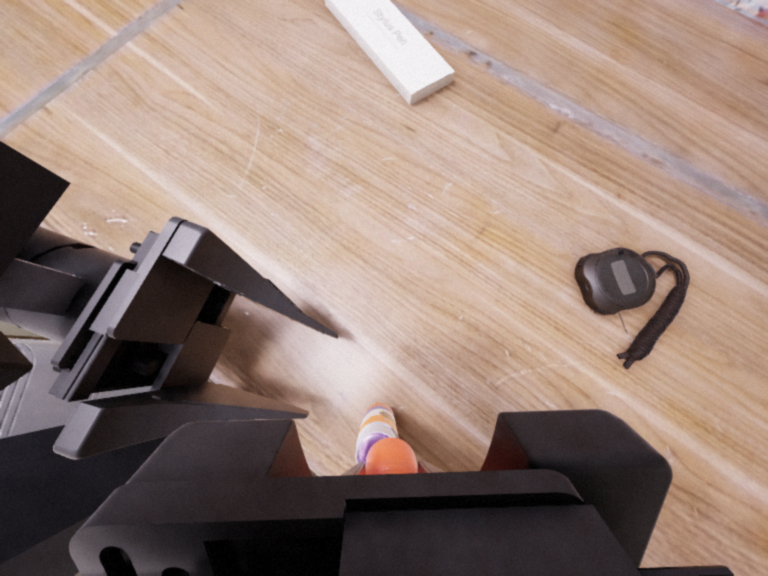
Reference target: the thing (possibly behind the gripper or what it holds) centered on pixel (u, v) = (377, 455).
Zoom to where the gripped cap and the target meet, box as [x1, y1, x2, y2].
[330, 400, 450, 520]
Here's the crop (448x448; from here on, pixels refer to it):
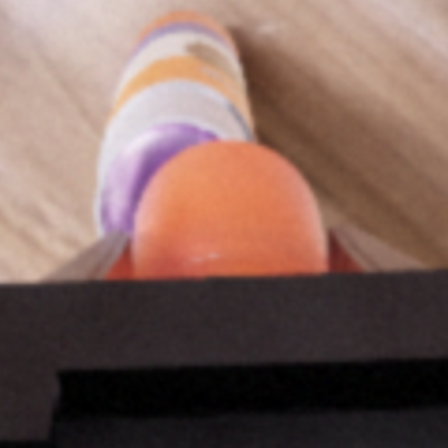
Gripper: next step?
Tilt the gripped cap's tail end 12.8 degrees to the near side, pivoting on its leading end. Shift the gripped cap 7.4 mm left and 2.2 mm to the near side. Then slide it straight on.
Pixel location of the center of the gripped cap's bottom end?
[227, 232]
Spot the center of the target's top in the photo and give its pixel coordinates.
[176, 206]
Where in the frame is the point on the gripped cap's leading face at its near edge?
[225, 138]
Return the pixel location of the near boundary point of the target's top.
[175, 116]
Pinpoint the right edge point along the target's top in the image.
[259, 204]
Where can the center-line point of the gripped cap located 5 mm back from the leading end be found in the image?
[228, 254]
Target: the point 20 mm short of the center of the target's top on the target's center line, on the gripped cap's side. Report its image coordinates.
[173, 257]
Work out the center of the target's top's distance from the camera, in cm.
18.4 cm
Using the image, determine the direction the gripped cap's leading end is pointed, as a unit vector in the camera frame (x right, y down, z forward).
[0.00, 0.01, 1.00]
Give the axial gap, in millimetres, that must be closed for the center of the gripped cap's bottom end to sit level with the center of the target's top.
4.7 mm
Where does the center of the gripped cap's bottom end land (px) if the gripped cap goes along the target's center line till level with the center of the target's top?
[226, 221]
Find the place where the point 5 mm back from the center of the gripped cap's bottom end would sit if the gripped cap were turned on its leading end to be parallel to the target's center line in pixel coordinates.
[228, 245]
